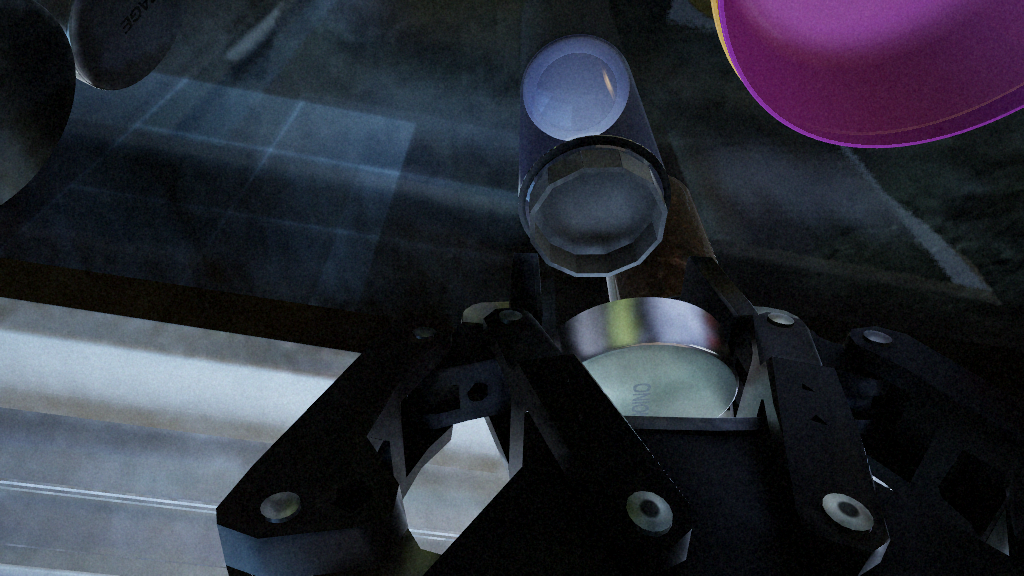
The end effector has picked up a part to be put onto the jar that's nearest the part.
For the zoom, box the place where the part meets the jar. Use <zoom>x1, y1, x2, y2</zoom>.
<zoom>440, 10, 900, 470</zoom>
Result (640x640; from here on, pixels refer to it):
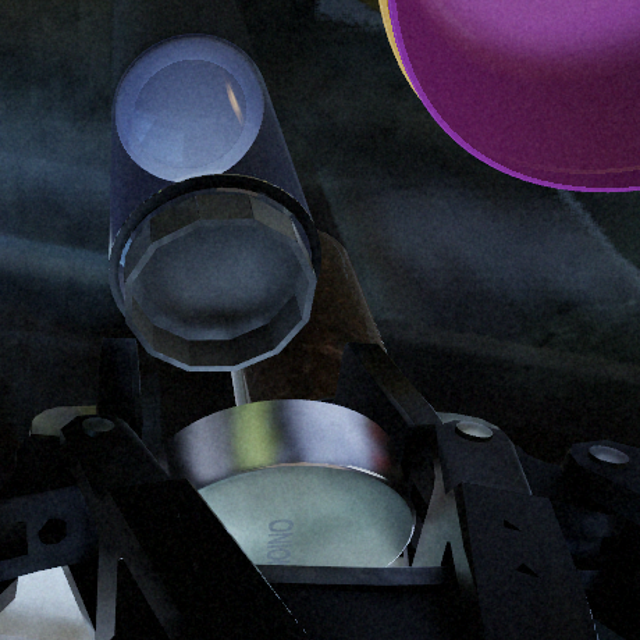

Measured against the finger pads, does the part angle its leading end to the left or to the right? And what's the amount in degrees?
Right, 0.1 degrees

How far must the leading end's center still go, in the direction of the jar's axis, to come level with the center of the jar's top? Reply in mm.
34.2 mm

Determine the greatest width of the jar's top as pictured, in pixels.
193 px

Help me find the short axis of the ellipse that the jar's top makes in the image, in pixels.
152 px

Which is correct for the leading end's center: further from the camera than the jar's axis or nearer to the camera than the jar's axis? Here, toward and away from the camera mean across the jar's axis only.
Further

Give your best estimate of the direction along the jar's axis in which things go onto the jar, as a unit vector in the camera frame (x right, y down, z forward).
[0.02, -0.68, 0.74]

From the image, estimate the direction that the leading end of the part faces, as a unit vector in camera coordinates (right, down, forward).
[0.00, -0.74, 0.68]

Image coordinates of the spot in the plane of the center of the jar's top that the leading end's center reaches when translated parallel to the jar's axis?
[245, 354]

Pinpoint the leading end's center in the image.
[268, 481]

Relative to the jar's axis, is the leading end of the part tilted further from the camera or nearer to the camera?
Nearer

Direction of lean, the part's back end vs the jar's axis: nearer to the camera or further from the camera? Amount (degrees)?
Further, 5.0 degrees

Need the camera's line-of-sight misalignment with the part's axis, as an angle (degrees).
55.3 degrees

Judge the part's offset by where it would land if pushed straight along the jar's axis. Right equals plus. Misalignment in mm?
3.5 mm

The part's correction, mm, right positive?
-3.5 mm
